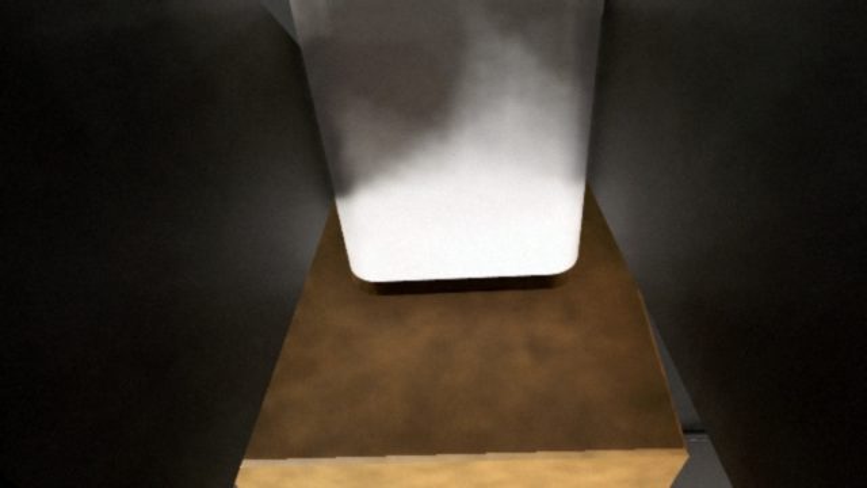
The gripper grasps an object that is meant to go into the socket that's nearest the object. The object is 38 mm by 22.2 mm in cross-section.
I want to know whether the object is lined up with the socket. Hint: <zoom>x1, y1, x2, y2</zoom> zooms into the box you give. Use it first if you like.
<zoom>310, 0, 780, 470</zoom>
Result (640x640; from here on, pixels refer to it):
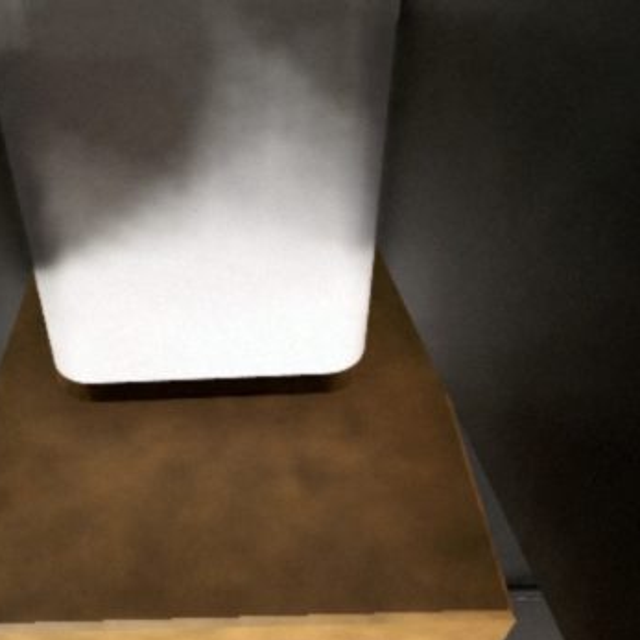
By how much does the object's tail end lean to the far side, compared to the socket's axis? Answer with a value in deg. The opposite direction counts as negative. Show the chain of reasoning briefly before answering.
If it were straight, the object would be seen about 43° from end-on
It's seen about 51° from end-on
Its tail end leans 51 - 43 = 8° to the far side, so its leading end points to the near side
So: 8
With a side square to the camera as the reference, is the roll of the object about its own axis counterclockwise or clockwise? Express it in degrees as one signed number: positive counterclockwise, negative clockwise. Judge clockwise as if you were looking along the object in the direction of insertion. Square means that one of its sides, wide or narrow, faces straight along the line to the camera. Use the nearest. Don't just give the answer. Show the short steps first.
Across its leading end, its midline runs from [61, 326] to [356, 312]
Square to the camera, that would run from [60, 329] to [355, 310]
So it's rolled about 1° clockwise
So: -1
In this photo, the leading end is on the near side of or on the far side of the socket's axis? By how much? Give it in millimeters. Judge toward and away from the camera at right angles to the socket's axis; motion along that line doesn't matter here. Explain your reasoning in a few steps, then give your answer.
Leading end at [206, 320], socket at [206, 327]
Gap along the axis ≈ 4.4 mm
Pushed straight in, it lands at [207, 342]
Its miss has a component of 15.1 px to the near side
Scale that way ≈ 5.55 px/mm
Offset = 15.1 / 5.55 = 2.7 mm
So: Near side, 2.7 mm
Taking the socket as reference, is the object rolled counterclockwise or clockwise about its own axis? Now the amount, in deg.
Clockwise, 1 degree
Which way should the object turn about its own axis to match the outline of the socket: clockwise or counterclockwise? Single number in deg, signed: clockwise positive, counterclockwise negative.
-1
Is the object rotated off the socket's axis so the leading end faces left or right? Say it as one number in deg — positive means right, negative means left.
1
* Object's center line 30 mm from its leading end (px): [192, 97]
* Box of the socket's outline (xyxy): [53, 260, 369, 404]
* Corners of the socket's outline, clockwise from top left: [68, 273], [341, 260], [369, 391], [53, 404]
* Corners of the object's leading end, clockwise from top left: [70, 276], [343, 262], [371, 372], [49, 386]
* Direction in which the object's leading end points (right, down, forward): [0.08, 0.76, 0.64]
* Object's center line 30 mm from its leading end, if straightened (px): [198, 117]
